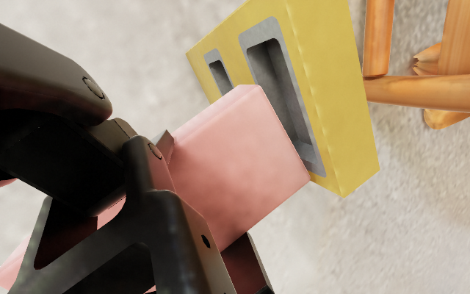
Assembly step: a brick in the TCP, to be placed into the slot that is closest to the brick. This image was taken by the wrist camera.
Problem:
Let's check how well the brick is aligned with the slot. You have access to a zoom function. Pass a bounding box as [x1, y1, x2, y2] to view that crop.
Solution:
[130, 0, 380, 250]
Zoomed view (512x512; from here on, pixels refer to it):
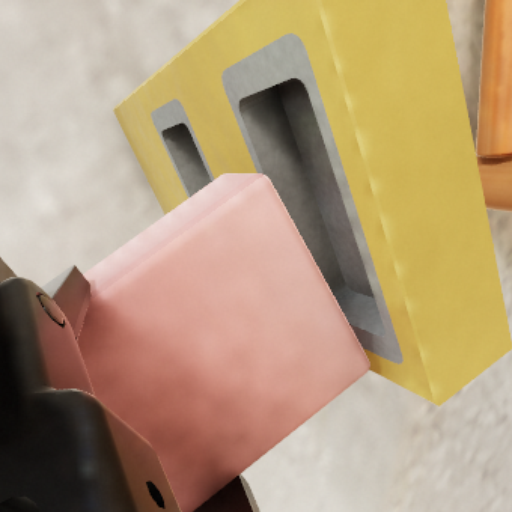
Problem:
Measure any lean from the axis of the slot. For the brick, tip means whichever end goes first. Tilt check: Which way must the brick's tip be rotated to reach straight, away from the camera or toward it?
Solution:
The tip must be rotated 7.7° away from the camera.
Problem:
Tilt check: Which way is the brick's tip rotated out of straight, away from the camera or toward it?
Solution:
The tip is rotated 7.7° toward the camera.
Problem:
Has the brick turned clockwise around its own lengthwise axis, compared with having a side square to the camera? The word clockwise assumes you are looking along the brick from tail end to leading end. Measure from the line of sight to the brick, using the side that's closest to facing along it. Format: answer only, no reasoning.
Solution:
yes
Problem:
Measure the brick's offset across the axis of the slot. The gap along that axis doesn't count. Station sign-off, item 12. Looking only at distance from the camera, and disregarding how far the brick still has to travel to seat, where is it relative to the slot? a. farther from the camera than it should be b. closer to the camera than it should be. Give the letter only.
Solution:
a
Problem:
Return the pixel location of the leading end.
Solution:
[302, 269]
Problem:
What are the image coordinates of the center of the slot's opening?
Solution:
[311, 219]
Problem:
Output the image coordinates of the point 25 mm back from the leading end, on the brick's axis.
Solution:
[225, 327]
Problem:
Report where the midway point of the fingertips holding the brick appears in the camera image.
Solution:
[129, 402]
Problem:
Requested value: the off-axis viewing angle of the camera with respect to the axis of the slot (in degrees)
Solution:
61.4
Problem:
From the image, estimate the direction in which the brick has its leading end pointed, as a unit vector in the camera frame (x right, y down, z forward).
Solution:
[0.80, -0.60, 0.10]
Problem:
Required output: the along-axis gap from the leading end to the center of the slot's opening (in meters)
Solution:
0.0060
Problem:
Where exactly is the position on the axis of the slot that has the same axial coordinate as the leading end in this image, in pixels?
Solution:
[292, 230]
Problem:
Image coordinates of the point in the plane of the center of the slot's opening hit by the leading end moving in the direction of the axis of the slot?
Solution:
[320, 257]
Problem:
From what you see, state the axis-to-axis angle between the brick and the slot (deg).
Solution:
9.3
